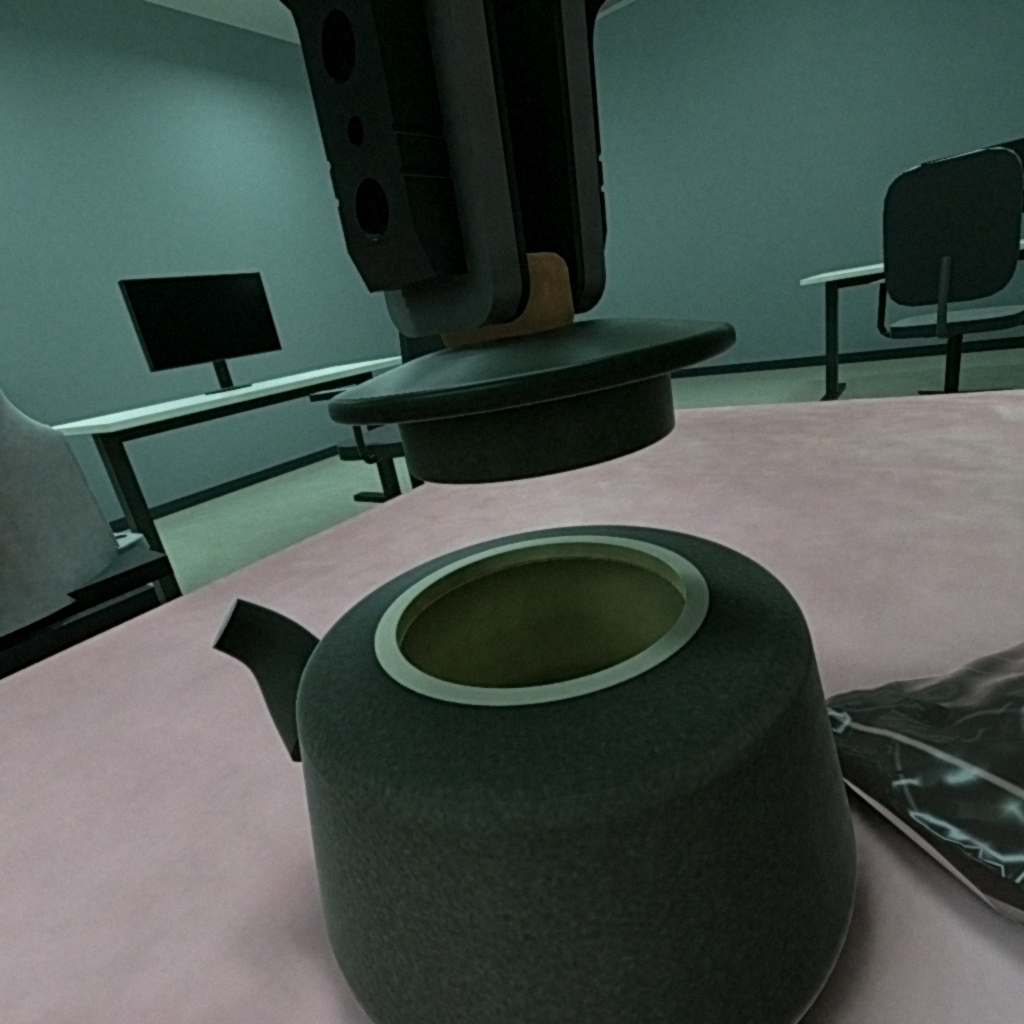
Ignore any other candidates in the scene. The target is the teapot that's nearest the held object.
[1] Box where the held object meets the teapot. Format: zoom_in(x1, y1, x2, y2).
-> zoom_in(300, 270, 920, 890)
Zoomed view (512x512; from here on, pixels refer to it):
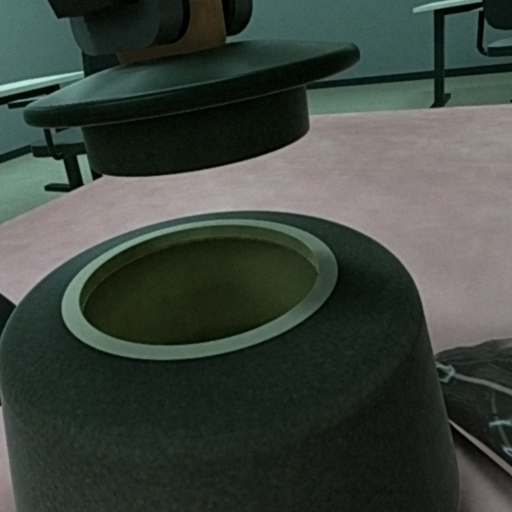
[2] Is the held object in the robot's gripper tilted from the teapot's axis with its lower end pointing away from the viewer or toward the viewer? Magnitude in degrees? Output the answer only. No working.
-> toward, 1 degree
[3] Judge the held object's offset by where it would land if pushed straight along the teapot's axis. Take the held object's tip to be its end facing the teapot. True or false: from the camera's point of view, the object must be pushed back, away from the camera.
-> True
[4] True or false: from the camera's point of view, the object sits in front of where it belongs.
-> True
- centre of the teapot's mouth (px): (195, 271)
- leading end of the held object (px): (197, 143)
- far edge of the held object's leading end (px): (192, 126)
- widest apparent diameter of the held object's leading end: 222 px
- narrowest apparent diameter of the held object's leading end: 45 px
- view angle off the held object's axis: 79 degrees
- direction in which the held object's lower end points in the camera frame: [0.18, 0.94, 0.30]
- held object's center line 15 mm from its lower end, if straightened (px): (184, 64)
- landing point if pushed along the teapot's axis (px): (218, 271)
